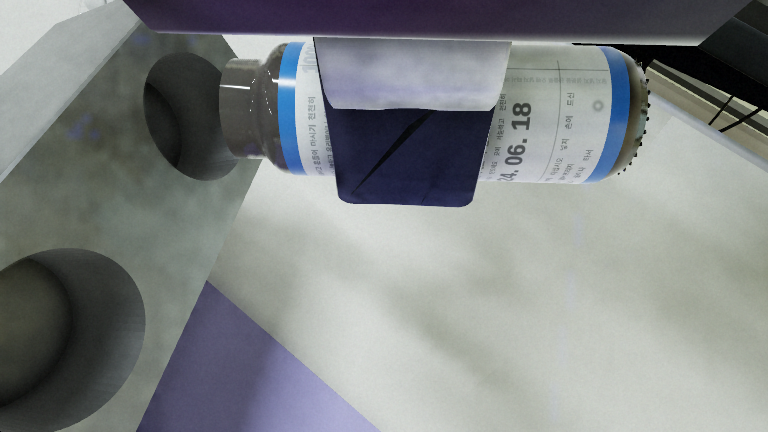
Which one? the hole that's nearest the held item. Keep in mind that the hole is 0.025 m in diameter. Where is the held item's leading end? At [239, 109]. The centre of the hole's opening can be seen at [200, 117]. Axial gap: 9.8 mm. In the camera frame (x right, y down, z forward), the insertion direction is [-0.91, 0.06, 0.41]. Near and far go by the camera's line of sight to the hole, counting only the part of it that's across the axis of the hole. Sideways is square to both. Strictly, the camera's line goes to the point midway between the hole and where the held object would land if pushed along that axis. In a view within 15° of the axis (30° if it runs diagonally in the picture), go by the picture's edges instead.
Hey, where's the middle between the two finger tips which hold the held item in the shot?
[411, 121]

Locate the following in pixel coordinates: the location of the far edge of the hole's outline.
[241, 109]

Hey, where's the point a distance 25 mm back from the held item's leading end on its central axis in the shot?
[371, 112]

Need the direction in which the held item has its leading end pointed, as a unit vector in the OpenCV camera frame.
[-1.00, -0.03, 0.05]

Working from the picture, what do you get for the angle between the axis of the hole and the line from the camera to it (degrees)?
46

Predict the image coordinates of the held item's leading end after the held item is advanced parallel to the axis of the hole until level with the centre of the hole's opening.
[200, 117]

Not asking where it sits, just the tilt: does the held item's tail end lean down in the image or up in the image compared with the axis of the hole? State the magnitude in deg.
12 degrees down

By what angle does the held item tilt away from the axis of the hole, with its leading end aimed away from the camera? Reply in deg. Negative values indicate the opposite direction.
-18

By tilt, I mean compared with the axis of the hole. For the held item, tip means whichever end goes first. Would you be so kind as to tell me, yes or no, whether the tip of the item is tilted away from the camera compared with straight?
No
